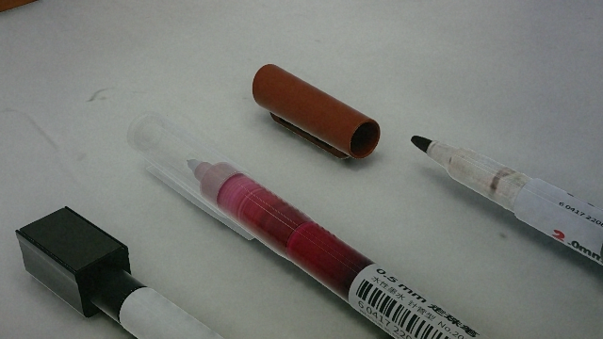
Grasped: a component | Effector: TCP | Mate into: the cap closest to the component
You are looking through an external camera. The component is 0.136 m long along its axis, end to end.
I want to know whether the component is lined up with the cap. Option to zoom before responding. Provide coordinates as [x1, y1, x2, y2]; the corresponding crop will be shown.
[310, 20, 510, 220]
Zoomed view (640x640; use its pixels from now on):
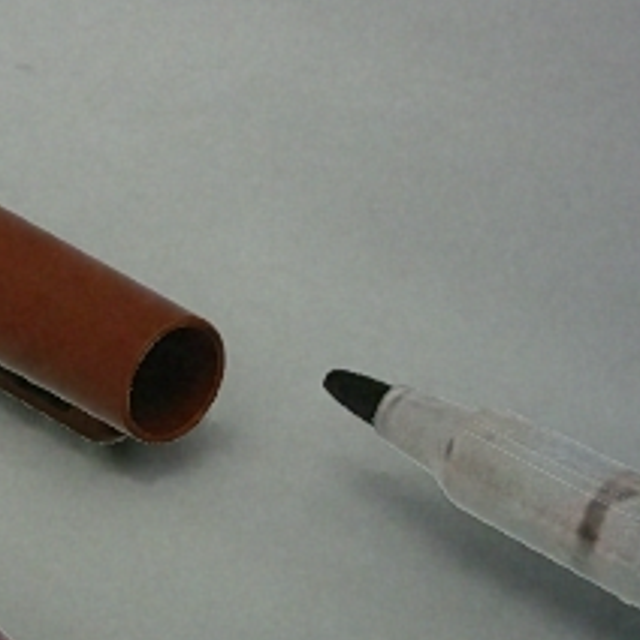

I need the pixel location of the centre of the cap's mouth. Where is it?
[176, 382]

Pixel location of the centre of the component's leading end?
[327, 377]

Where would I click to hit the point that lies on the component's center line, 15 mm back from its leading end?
[470, 451]

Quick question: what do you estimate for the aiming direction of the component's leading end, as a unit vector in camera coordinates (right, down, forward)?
[-0.62, -0.39, 0.68]

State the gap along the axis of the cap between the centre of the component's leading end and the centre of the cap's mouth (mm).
8.9

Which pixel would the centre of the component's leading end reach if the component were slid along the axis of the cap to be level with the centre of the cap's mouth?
[249, 336]

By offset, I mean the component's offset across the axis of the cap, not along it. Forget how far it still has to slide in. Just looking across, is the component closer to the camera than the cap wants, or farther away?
farther away
